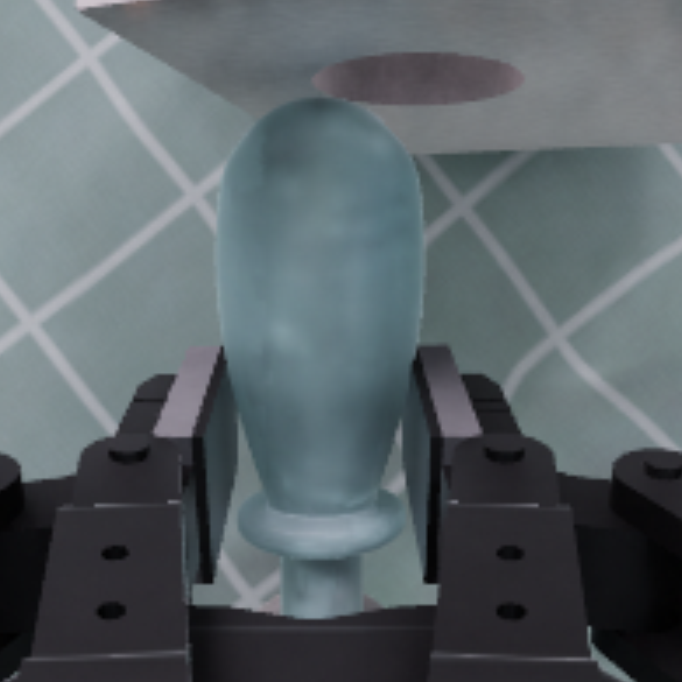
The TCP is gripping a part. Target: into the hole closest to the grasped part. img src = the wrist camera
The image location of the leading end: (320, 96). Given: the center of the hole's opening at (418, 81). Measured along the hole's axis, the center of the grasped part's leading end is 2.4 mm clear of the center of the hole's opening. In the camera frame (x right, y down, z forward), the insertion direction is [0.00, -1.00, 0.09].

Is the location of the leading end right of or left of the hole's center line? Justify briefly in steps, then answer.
Leading end at (320, 96), hole at (418, 81)
Gap along the axis ≈ 2.4 mm
Pushed straight in, it lands at (320, 80)
Its miss has a component of 98.3 px left
Scale that way ≈ 6.58 px/mm
Offset = 98.3 / 6.58 = 14.9 mm
Answer: left
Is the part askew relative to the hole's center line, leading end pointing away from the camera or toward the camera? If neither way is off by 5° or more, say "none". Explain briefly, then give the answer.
If it were straight, the part would be seen about 76° from end-on
It's seen about 85° from end-on
Its rear end leans 85 - 76 = 9° away from the camera, so its leading end points toward the camera
Answer: toward
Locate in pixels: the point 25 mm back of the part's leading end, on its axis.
(320, 261)
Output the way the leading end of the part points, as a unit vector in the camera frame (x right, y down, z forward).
[0.00, -1.00, -0.06]
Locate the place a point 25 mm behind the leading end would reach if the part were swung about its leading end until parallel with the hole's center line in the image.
(319, 261)
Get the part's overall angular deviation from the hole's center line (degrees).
9
